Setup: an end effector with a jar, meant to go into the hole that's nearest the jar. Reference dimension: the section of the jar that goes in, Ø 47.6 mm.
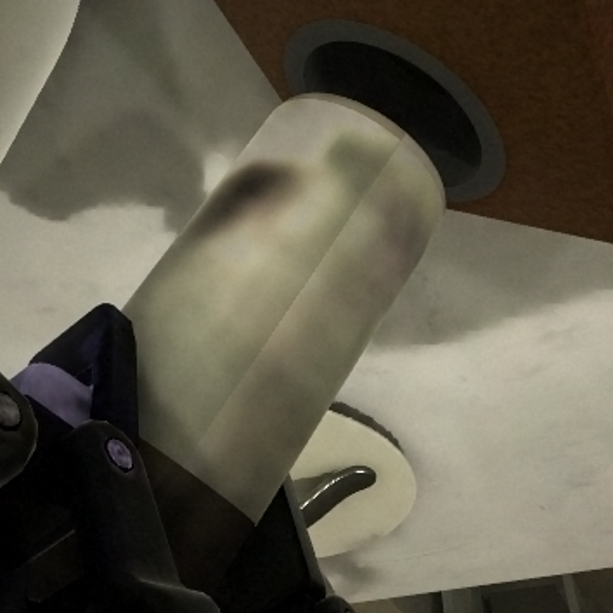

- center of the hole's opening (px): [388, 120]
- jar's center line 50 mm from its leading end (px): [238, 332]
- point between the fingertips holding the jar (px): [169, 405]
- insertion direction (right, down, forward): [0.55, -0.81, 0.22]
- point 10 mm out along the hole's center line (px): [366, 152]
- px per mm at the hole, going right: 4.2
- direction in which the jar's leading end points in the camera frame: [0.54, -0.78, 0.32]
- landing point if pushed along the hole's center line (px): [390, 121]
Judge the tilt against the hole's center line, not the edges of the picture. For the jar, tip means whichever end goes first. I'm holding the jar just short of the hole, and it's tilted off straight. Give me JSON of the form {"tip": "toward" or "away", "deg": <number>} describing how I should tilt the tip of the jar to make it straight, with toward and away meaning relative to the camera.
{"tip": "toward", "deg": 5.8}
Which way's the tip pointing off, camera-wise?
Away from the camera.
